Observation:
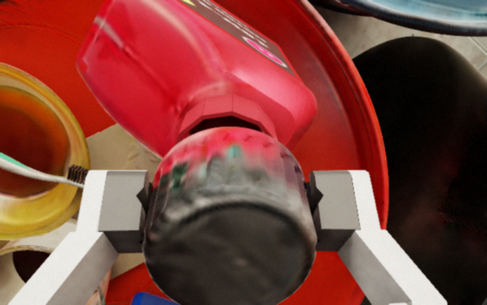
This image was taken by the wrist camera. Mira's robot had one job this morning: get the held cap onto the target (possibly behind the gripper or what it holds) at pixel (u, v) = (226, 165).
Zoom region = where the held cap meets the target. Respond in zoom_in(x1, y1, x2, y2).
zoom_in(90, 40, 320, 270)
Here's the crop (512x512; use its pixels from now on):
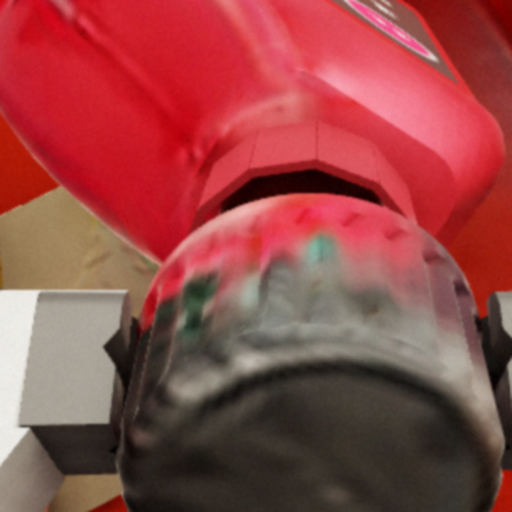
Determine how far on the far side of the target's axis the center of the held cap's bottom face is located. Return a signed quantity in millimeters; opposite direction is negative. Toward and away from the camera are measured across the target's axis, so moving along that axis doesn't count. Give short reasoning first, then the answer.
Leading end at [310, 347], target at [302, 279]
Gap along the axis ≈ 23.1 mm
Pushed straight on, it lands at [312, 276]
Its miss has a component of 4.2 px toward the camera
Scale that way ≈ 5.95 px/mm
Offset = 4.2 / 5.95 = 0.7 mm
So: -0.7
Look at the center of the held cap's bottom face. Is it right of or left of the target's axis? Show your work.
Leading end at [310, 347], target at [302, 279]
Gap along the axis ≈ 23.1 mm
Pushed straight on, it lands at [312, 276]
Its miss has a component of 9.6 px right
Scale that way ≈ 6.5 px/mm
Offset = 9.6 / 6.5 = 1.5 mm
So: Right
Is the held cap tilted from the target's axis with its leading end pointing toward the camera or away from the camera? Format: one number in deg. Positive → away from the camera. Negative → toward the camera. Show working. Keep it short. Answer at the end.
If it were straight, the held cap would be seen about 28° from end-on
It's seen about 34° from end-on
Its back end leans 34 - 28 = 6° away from the camera, so its leading end points toward the camera
So: -6
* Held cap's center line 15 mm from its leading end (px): [311, 421]
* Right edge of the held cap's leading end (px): [478, 351]
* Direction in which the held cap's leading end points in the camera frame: [-0.04, -0.48, 0.88]
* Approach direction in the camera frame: [-0.02, -0.38, 0.92]
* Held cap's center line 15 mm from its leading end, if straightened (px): [308, 409]
